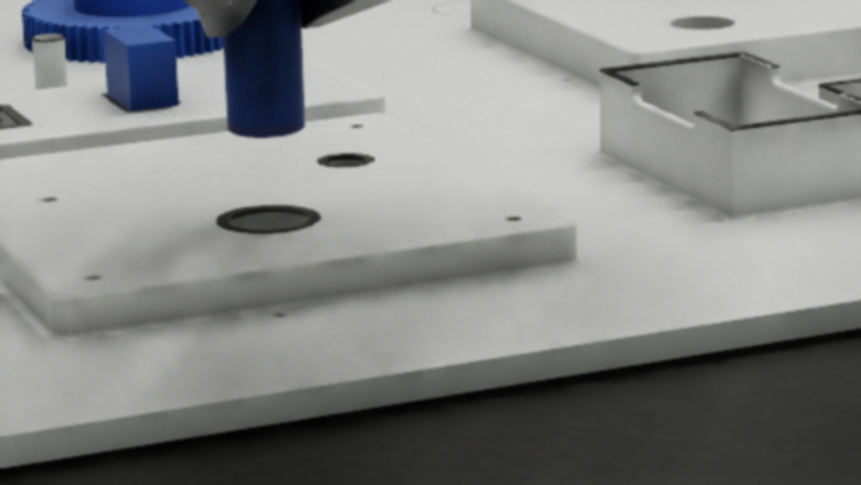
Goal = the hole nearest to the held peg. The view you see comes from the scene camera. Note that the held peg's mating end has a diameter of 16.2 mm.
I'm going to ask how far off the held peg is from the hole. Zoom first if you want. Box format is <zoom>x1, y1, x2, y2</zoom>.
<zoom>80, 0, 480, 400</zoom>
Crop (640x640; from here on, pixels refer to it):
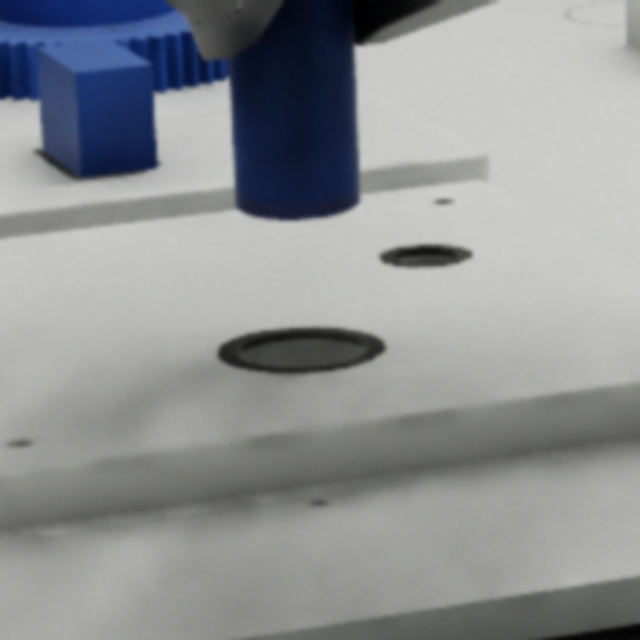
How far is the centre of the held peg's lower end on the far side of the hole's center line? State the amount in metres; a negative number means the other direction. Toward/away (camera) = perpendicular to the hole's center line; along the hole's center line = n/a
0.0003
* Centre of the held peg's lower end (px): (298, 205)
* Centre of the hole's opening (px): (302, 349)
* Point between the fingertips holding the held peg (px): (274, 27)
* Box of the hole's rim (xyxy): [236, 332, 368, 368]
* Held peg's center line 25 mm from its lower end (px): (289, 16)
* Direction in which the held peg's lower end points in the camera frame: [0.03, 0.96, 0.28]
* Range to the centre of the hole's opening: 60.5 cm
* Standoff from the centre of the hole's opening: 0.0193 m
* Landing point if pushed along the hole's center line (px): (305, 349)
